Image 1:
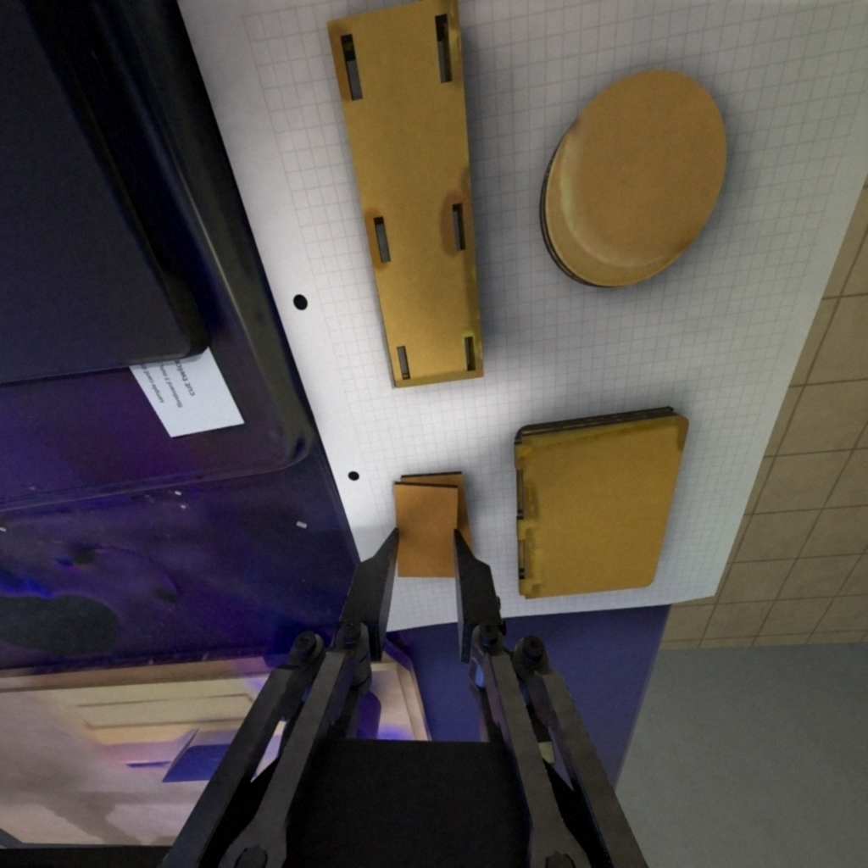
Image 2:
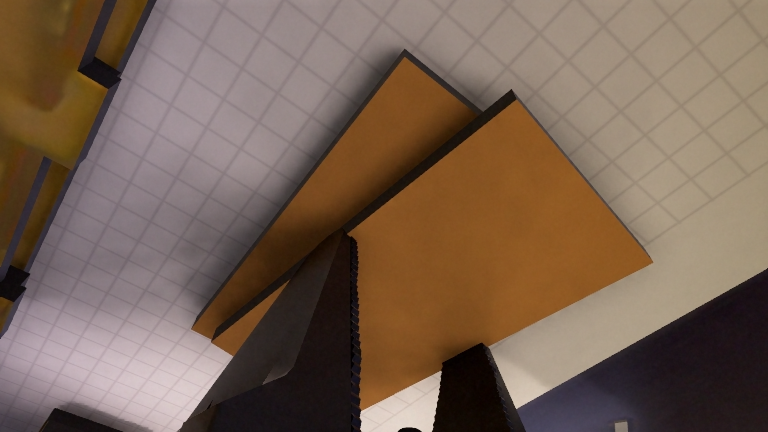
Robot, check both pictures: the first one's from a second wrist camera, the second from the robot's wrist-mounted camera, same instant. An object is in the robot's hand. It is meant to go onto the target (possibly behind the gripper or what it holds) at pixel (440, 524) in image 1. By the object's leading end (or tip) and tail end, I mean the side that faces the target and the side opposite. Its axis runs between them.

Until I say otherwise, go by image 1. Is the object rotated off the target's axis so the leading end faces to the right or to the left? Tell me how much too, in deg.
0 degrees
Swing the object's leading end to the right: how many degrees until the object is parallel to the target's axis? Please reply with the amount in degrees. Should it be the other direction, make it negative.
0
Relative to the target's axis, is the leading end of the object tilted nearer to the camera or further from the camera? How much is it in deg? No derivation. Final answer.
0 degrees
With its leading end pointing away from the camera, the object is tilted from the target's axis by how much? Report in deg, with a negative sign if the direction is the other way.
0
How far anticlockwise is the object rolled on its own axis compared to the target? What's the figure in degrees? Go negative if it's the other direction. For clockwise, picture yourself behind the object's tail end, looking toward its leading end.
-8
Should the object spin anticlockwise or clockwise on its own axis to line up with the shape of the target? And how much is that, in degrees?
8 degrees anticlockwise
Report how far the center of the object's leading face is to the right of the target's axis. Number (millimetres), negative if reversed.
-6.6
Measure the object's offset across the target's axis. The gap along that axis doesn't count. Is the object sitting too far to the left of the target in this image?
Yes
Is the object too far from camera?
Yes
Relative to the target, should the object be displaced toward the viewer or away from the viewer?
Toward the viewer
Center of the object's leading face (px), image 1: (427, 531)
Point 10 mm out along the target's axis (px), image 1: (440, 538)
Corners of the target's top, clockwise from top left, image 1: (400, 478), (465, 471), (474, 564), (417, 569)
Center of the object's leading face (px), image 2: (405, 290)
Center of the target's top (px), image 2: (358, 273)
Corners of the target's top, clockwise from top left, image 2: (409, 51), (590, 204), (330, 398), (177, 327)
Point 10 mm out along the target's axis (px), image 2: (353, 323)
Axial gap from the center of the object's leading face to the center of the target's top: 1.1 mm
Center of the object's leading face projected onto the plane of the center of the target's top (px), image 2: (405, 285)
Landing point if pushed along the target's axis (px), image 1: (427, 530)
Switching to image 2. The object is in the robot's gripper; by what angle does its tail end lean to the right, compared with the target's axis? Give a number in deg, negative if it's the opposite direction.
0
